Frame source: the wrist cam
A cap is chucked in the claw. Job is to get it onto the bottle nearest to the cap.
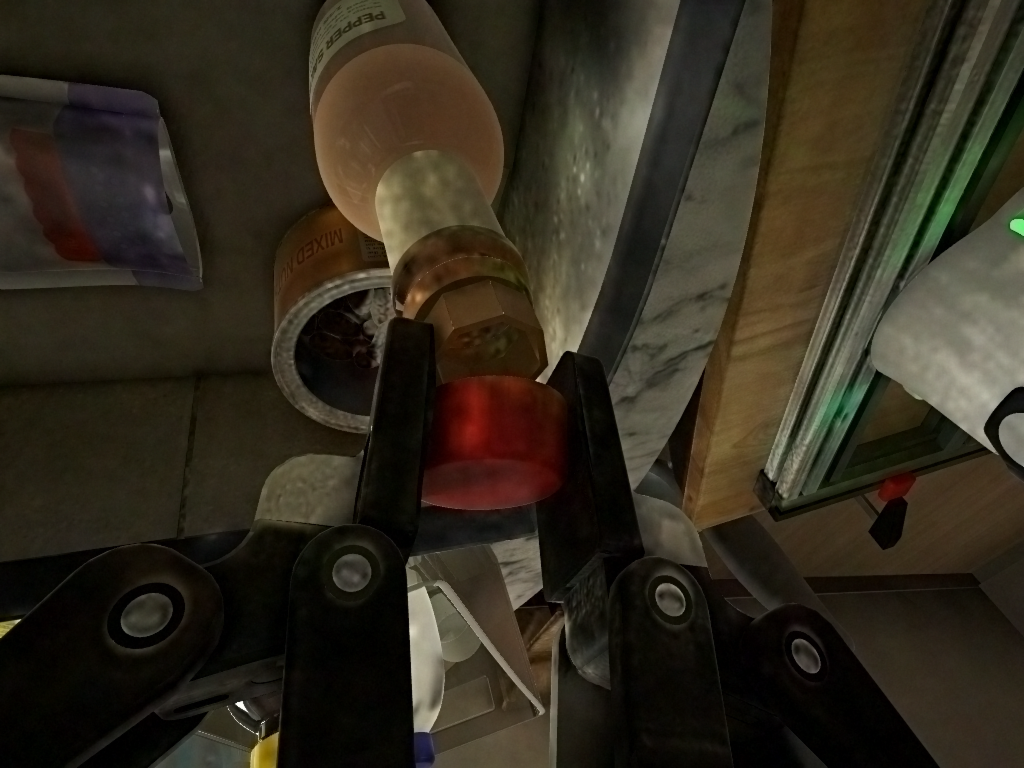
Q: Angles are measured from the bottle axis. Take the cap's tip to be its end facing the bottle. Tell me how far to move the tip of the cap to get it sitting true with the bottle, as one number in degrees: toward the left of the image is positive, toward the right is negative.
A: 16°
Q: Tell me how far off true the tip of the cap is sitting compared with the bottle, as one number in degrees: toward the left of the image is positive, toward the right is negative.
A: -16°
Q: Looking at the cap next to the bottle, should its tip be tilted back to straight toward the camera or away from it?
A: Its tip should be tilted back away from the camera.
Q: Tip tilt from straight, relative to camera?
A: 11° toward the camera.
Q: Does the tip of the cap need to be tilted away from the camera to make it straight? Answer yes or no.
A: yes
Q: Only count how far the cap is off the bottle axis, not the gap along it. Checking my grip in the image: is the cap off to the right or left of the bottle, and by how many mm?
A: Left, 3 mm
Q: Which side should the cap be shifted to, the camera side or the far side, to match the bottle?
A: The camera side, 5 mm.
